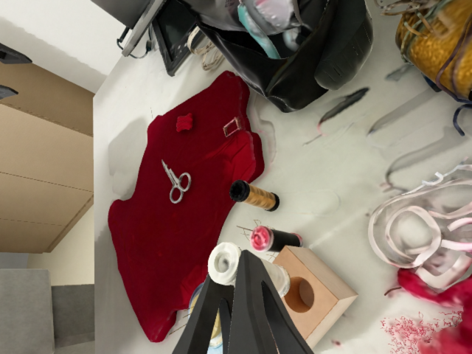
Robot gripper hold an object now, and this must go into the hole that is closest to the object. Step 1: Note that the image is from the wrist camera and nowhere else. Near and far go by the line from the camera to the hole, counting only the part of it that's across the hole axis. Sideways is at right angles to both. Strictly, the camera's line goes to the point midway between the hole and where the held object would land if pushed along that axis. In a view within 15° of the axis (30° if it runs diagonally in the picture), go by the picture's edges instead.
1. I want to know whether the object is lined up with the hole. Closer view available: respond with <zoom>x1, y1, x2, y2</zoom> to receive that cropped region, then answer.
<zoom>170, 164, 360, 354</zoom>
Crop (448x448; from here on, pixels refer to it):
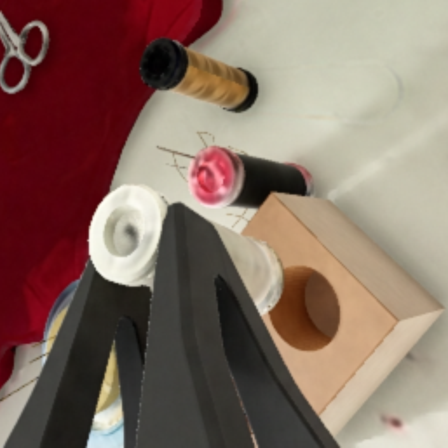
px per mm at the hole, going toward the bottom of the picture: 3.8
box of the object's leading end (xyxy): [219, 239, 285, 317]
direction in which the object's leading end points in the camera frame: [0.56, 0.46, 0.69]
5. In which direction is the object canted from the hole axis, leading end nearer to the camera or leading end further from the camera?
further
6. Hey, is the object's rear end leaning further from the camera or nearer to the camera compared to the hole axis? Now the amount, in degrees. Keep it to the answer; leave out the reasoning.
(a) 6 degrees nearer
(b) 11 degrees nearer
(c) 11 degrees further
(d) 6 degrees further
a
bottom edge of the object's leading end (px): [255, 317]
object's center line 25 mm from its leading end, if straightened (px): [197, 281]
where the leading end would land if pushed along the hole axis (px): [294, 274]
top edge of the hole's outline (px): [294, 265]
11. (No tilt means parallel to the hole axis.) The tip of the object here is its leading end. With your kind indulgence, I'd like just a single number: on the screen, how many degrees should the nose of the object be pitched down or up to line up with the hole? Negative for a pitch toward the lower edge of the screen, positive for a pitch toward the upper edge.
+10°
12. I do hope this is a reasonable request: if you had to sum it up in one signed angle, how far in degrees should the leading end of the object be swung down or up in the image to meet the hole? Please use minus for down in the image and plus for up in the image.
+10°
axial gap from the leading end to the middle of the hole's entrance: 25 mm
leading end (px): [251, 277]
